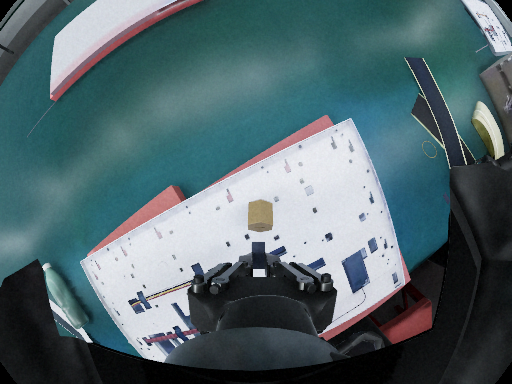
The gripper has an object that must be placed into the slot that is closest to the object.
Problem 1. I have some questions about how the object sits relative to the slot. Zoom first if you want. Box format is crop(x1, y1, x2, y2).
crop(210, 190, 310, 290)
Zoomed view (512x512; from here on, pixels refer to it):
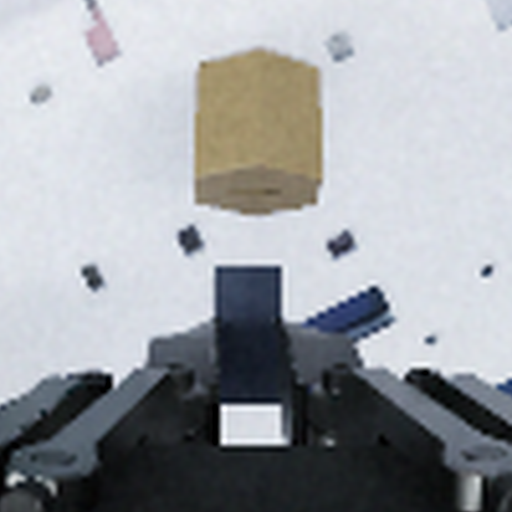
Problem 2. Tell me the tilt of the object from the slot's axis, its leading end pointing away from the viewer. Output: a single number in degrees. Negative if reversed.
-5
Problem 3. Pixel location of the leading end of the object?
[247, 264]
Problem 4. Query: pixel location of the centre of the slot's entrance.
[257, 192]
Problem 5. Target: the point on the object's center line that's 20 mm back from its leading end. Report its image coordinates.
[247, 352]
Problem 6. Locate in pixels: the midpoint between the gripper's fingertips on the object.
[247, 330]
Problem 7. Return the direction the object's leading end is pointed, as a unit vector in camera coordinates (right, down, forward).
[0.01, -0.89, 0.45]
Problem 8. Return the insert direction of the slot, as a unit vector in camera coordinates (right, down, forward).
[0.01, -0.85, 0.52]
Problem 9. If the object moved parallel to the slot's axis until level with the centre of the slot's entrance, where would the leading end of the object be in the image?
[248, 195]
